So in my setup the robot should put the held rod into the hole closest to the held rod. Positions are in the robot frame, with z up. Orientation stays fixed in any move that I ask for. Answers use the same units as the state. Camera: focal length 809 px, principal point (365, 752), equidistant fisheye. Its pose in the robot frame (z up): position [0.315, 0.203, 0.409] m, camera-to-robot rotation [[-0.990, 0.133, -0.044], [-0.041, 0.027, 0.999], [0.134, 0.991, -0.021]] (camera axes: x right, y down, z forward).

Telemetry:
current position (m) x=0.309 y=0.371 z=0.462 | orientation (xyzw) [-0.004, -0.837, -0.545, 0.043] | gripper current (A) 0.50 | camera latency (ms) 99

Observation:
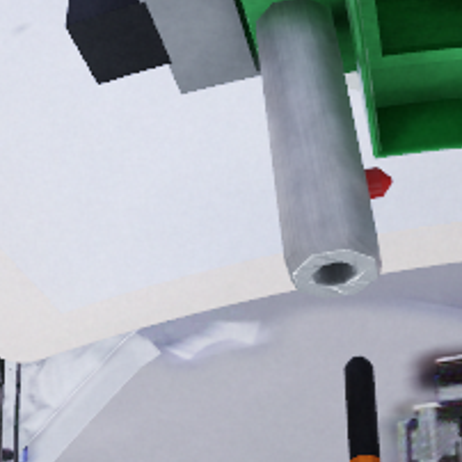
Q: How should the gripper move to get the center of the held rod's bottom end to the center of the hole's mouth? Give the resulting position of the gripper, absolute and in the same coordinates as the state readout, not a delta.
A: x=0.311 y=0.374 z=0.434

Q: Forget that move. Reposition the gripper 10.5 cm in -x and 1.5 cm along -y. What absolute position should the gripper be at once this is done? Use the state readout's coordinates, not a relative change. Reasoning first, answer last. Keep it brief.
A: Now at x=0.309 y=0.371 z=0.462
Move by x=-0.105 y=-0.015 z=0.000
x: 0.309 - 0.105 = 0.204
y: 0.371 - 0.015 = 0.356
z: 0.462 + 0.000 = 0.462
=> x=0.204 y=0.356 z=0.462

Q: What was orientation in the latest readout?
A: [-0.004, -0.837, -0.545, 0.043]
